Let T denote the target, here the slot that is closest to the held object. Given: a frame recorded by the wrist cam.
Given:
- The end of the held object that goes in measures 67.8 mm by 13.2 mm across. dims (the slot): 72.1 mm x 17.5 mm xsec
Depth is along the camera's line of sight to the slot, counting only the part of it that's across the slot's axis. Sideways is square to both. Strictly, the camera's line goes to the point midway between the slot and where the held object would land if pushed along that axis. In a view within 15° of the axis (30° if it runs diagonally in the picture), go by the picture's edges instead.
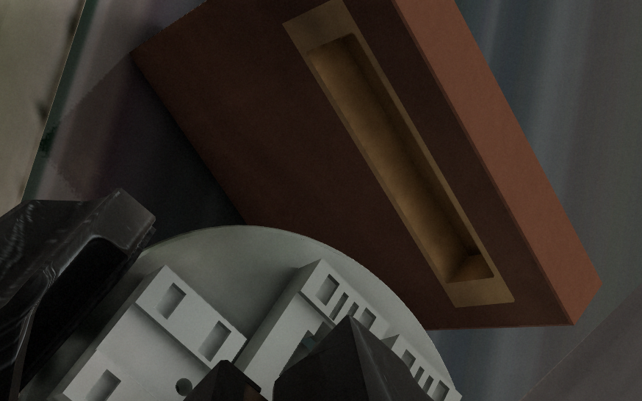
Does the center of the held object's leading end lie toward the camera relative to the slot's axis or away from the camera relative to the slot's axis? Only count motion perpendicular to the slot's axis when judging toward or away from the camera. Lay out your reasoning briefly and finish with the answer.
Leading end at (377, 297), slot at (403, 168)
Gap along the axis ≈ 31.8 mm
Pushed straight in, it lands at (447, 217)
Its miss has a component of 6.0 px away from the camera
Scale that way ≈ 2.62 px/mm
Offset = 6.0 / 2.62 = 2.3 mm
Answer: Away
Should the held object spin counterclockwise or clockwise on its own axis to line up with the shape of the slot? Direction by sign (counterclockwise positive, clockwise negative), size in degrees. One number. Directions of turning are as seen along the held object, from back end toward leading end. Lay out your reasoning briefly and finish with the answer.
Across its leading end, its midline runs from (341, 261) to (411, 331)
Matched to the slot, that would run from (346, 260) to (406, 332)
So it's rolled about 8° counterclockwise
Answer: -8
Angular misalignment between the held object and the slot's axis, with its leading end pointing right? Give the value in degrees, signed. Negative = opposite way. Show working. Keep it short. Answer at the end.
Leading end at (377, 297)
10 mm back along its center line: (358, 329)
If it were straight, that would be at (352, 325)
The difference has a component of 6.8 px right
At about 4.42 px/mm, that's 6.8 / 4.42 = 1.5 mm
Its back end leans asin(1.5 / 10) = 9° that way, so its leading end points left
Answer: -9
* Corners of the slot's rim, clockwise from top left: (305, 52), (352, 29), (496, 278), (446, 283)
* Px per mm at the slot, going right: 4.0
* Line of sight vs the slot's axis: 50°
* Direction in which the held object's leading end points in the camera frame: [0.46, -0.72, 0.52]
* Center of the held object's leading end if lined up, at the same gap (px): (328, 244)
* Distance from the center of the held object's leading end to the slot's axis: 16.7 mm
